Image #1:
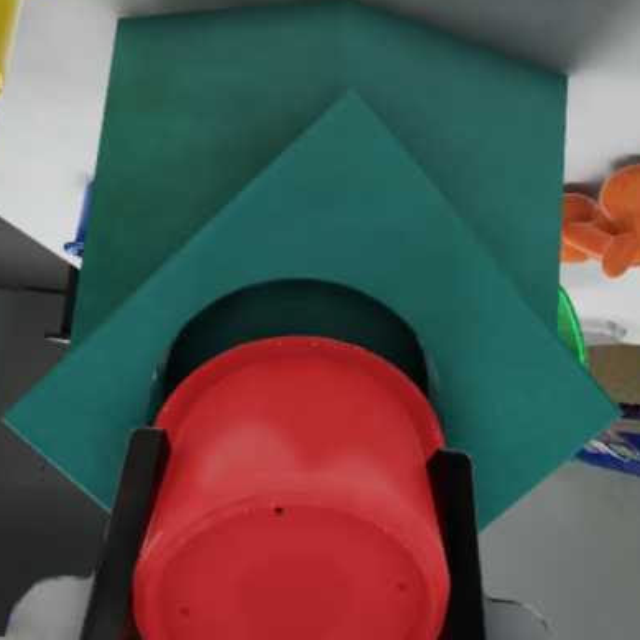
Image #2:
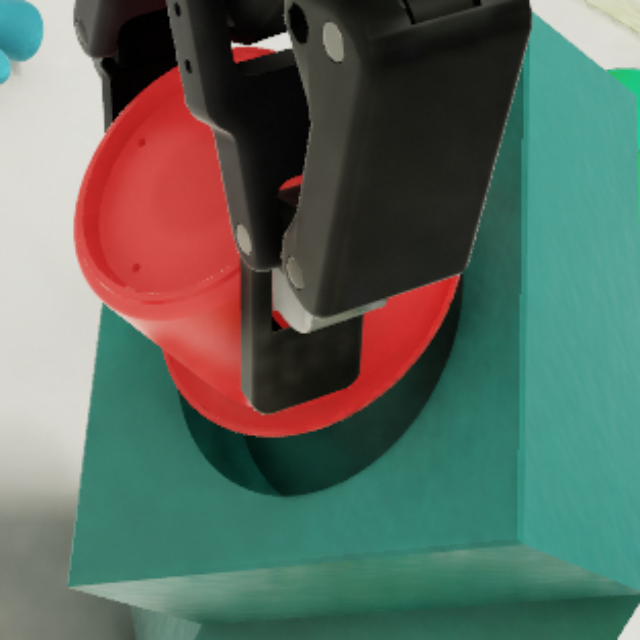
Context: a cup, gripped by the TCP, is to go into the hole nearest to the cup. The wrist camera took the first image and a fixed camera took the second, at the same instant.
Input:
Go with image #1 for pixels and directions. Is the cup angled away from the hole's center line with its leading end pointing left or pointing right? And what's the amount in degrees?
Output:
right, 1°

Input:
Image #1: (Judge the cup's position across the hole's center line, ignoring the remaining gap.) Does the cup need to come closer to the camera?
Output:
Yes.

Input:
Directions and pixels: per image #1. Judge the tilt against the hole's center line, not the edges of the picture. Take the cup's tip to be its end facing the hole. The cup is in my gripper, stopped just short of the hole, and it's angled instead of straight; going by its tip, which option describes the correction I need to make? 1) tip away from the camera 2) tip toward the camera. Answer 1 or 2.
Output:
1

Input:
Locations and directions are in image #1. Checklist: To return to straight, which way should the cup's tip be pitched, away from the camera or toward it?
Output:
The tip should be pitched 9° away from the camera.
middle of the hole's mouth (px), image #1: (298, 424)
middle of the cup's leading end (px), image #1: (298, 465)
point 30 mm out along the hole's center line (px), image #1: (297, 485)
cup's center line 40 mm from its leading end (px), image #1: (293, 599)
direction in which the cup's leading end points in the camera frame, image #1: [-0.05, -0.37, 0.93]
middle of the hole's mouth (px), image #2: (311, 316)
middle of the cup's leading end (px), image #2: (311, 274)
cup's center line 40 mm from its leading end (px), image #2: (200, 181)
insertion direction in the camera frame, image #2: [0.63, 0.37, 0.68]
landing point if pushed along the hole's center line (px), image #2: (332, 285)
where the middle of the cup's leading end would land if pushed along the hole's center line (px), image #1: (298, 452)

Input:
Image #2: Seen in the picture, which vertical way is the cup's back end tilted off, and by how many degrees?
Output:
Up, 8°

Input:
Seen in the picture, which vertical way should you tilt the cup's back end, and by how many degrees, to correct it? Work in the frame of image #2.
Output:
Down, 8°
